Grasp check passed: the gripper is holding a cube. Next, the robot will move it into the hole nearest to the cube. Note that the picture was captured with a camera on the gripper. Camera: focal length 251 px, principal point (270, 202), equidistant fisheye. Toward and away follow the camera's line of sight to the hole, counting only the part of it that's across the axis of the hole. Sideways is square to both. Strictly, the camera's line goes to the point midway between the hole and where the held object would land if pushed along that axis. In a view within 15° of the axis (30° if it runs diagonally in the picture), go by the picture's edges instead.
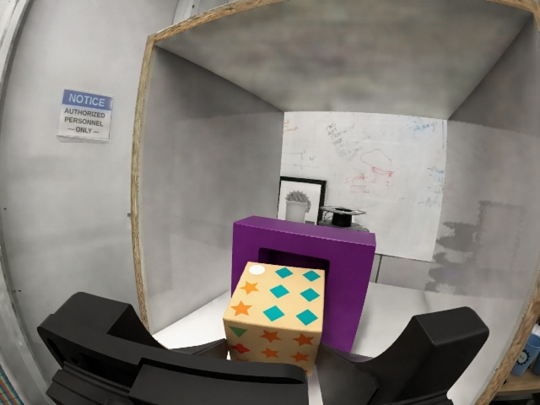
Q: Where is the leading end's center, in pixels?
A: (284, 293)
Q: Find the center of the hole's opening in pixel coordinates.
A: (289, 287)
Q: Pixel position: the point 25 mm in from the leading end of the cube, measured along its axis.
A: (279, 316)
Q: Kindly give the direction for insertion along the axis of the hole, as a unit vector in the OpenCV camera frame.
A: [0.38, -0.10, 0.92]
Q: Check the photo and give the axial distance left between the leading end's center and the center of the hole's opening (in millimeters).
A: 13.3
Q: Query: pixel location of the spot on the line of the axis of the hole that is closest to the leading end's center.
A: (284, 293)
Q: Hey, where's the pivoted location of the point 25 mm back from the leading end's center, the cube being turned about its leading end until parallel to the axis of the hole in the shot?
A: (272, 307)
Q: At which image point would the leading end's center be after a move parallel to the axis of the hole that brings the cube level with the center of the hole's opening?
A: (289, 286)
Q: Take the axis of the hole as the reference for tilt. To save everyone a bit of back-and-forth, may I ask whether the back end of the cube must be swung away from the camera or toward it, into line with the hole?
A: Toward
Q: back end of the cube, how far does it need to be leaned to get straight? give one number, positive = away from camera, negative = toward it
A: -8.8°
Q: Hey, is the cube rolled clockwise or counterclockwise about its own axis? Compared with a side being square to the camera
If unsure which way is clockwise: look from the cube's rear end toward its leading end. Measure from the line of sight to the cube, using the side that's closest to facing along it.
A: counterclockwise
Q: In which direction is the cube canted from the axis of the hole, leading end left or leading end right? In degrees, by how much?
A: 17.6 deg left
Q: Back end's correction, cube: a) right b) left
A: b
